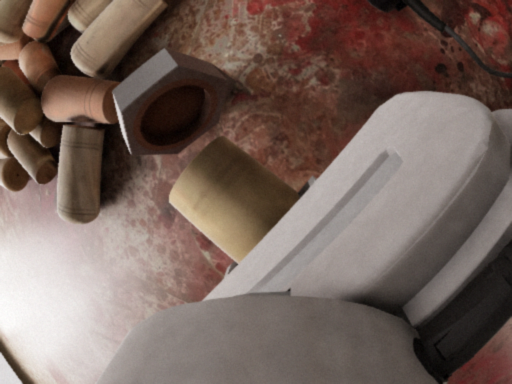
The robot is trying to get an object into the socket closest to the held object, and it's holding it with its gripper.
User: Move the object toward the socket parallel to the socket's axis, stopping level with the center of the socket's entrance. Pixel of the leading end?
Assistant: [169, 123]
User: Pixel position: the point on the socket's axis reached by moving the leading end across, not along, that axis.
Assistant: [205, 162]
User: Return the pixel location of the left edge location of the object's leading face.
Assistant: [169, 202]
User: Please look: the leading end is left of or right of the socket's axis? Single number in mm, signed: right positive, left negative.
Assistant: -7.2
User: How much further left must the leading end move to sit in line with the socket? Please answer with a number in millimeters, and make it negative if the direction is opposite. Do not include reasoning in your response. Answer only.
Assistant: -7.2
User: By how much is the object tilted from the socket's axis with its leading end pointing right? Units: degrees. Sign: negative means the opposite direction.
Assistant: -17
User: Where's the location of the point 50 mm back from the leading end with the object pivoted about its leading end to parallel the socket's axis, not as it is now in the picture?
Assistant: [237, 232]
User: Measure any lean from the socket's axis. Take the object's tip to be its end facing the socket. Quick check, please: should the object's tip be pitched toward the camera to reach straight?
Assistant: No
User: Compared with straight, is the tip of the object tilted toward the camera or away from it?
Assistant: The tip is tilted 17° toward the camera.
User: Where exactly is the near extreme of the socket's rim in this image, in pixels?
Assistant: [163, 93]
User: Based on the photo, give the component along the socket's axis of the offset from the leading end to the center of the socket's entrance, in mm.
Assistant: 45.7 mm
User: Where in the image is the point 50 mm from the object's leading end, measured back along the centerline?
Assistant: [255, 218]
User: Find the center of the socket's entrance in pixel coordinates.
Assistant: [177, 117]
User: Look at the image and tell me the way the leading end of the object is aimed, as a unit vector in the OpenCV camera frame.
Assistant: [-0.77, -0.64, -0.05]
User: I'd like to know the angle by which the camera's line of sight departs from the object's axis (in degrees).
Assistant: 79°
